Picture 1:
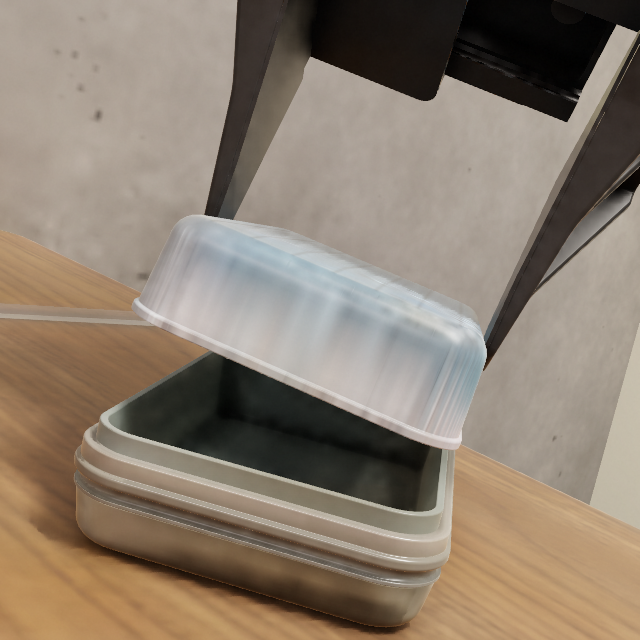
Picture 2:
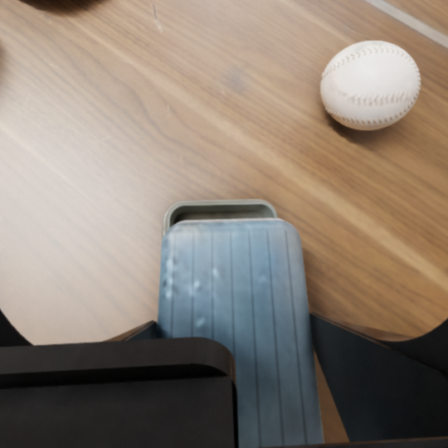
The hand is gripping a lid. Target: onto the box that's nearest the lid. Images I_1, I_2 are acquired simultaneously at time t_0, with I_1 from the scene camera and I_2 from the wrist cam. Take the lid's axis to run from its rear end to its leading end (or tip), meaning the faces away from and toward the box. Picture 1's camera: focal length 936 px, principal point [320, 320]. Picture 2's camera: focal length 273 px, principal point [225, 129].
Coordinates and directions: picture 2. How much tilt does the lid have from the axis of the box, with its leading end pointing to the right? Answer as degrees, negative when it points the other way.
8.6

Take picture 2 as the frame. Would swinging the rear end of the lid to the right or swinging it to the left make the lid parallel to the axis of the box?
right

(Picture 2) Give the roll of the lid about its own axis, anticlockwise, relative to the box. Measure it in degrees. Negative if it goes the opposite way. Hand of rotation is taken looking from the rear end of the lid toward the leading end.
-0.8

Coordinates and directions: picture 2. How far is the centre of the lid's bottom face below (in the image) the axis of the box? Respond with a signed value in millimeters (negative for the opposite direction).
15

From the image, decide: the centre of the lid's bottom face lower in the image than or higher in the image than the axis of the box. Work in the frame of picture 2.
lower

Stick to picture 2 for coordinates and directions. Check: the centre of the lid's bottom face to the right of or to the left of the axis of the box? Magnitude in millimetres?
2 mm right

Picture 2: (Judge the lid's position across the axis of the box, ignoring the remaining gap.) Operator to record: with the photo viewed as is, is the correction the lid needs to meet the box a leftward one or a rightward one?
Leftward

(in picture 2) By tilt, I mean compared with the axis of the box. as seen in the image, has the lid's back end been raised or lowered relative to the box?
it's been lowered.

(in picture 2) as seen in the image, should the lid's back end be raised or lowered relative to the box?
it should be raised.
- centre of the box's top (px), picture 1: [307, 408]
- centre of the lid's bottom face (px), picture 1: [323, 353]
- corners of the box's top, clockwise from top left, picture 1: [81, 423], [226, 339], [453, 399], [444, 525]
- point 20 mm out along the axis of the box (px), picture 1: [325, 333]
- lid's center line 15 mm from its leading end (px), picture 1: [345, 302]
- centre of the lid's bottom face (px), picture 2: [233, 336]
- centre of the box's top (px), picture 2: [227, 301]
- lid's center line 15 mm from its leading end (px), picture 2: [234, 347]
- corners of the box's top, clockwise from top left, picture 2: [167, 203], [275, 201], [300, 422], [157, 444]
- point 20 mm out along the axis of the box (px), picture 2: [233, 307]
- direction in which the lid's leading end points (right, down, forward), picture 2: [0.00, 0.35, 0.94]
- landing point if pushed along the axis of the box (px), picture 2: [229, 330]
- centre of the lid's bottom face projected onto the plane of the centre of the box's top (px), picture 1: [313, 395]

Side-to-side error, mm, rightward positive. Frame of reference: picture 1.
1 mm

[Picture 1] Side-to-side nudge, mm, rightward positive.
-1 mm
